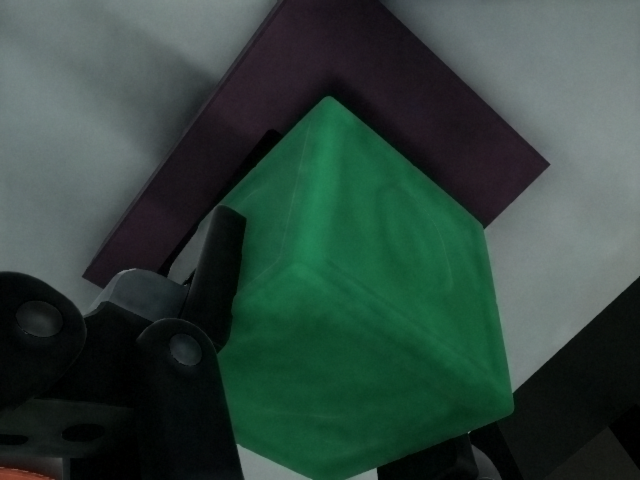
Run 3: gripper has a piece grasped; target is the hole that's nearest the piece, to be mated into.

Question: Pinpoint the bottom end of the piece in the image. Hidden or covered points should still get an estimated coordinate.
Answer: [337, 222]

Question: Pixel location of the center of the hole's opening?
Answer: [288, 260]

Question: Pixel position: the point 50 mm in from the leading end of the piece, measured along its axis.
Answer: [317, 388]

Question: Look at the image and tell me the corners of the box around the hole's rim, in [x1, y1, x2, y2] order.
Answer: [151, 125, 424, 366]

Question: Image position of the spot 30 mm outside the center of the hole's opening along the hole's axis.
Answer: [292, 319]

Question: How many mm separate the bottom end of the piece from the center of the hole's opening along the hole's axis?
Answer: 11.9 mm

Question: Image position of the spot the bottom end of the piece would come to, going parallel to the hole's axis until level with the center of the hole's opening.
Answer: [332, 204]

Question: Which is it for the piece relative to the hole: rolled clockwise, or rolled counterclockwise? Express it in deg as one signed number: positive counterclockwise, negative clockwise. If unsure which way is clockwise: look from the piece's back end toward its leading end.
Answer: -1

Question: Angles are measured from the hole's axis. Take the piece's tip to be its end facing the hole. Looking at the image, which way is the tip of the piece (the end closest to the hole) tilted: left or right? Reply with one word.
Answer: right

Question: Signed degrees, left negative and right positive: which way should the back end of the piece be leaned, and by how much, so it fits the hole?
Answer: +12°

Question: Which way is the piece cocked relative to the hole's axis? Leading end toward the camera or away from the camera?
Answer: toward

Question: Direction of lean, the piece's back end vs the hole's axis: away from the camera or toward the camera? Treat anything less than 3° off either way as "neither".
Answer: away

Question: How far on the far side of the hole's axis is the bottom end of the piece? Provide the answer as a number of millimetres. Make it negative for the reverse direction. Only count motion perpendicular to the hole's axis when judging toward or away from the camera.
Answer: -15.8

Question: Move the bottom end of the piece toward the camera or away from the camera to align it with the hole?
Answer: away

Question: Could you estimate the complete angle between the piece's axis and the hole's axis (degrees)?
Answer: 19°
